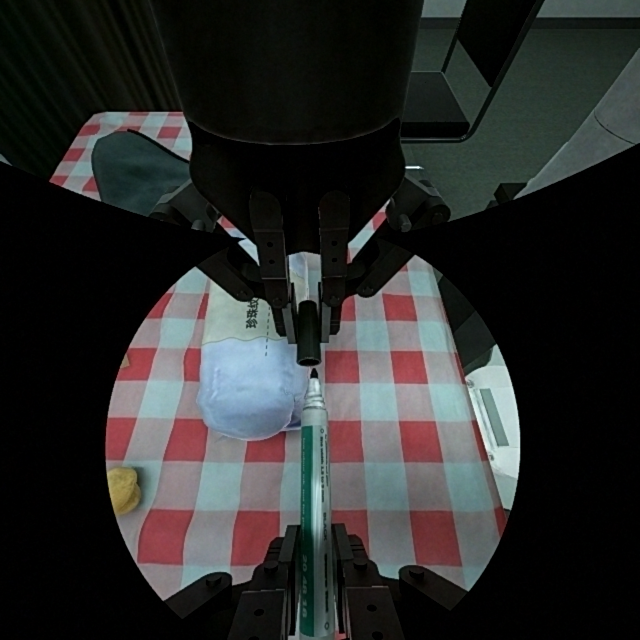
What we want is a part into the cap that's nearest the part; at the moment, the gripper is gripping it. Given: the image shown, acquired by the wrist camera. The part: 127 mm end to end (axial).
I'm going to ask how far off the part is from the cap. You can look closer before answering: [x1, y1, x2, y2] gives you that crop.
[260, 310, 360, 410]
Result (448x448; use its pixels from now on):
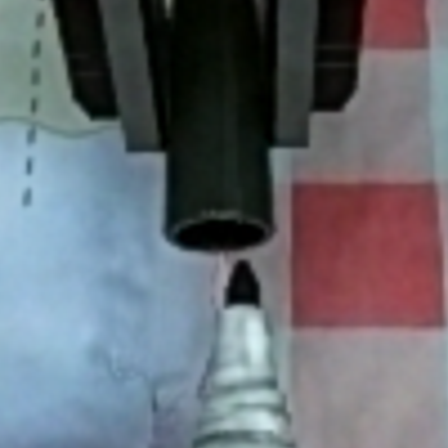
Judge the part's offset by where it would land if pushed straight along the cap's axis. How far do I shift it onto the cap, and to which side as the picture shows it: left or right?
3.1 mm to the left
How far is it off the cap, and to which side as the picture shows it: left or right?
3.1 mm to the right
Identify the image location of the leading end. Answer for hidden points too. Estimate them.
x=242, y=261
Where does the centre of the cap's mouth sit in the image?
x=220, y=235
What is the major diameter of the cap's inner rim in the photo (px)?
89
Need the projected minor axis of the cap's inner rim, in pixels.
30
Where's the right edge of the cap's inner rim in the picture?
x=264, y=233
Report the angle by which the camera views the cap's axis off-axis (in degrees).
70
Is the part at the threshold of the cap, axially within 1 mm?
No
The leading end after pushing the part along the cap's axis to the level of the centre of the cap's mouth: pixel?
x=241, y=234
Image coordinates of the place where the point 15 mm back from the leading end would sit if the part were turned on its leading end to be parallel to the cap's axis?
x=246, y=366
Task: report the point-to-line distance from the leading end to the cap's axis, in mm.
3.1
